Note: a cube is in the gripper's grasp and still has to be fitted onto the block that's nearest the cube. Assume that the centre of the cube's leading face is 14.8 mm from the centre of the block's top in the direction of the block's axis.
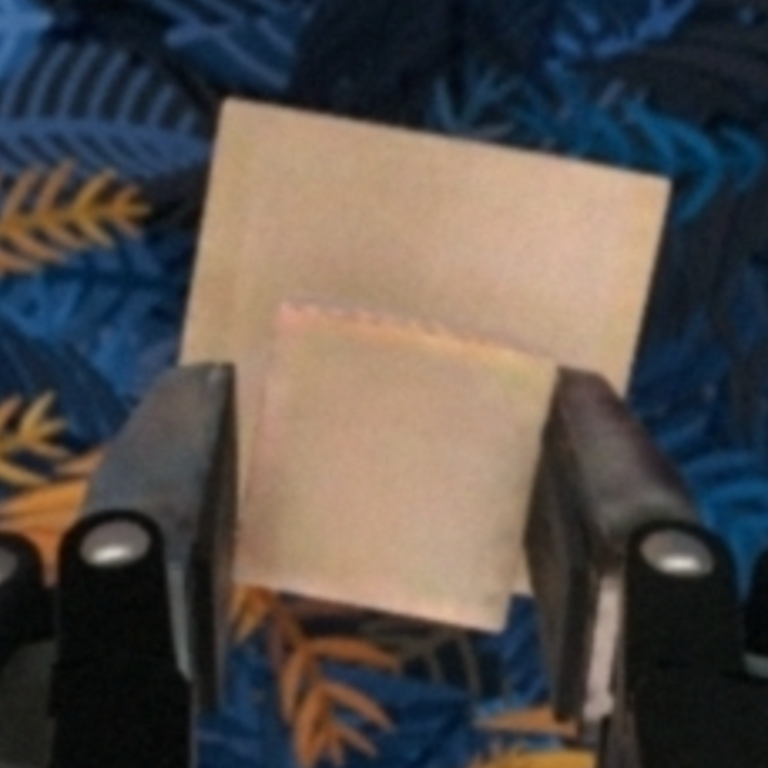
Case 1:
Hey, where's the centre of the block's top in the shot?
(407, 361)

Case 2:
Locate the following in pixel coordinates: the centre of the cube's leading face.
(386, 428)

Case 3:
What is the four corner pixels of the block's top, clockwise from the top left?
(221, 98), (675, 178), (580, 605), (148, 536)

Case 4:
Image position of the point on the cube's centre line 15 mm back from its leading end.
(388, 448)

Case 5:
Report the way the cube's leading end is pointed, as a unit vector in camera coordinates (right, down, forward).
[0.06, -0.11, 0.99]

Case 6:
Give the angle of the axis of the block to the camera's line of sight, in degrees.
12

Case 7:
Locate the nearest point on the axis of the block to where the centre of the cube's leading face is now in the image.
(420, 382)

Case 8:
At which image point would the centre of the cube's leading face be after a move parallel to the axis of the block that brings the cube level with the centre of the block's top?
(375, 403)

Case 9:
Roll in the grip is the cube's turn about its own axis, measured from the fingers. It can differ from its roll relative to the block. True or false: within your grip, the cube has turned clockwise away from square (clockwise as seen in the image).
True

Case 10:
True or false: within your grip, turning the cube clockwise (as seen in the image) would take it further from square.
True

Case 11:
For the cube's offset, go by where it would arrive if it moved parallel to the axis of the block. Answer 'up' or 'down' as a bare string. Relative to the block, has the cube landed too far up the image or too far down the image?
down

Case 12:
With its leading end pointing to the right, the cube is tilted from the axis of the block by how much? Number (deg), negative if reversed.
5

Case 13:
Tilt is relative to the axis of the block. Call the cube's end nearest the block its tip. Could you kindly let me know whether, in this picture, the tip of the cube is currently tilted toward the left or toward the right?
The tip is tilted toward the right.

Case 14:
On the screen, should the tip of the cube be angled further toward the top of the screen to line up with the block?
Yes

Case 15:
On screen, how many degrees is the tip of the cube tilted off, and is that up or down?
4°, down
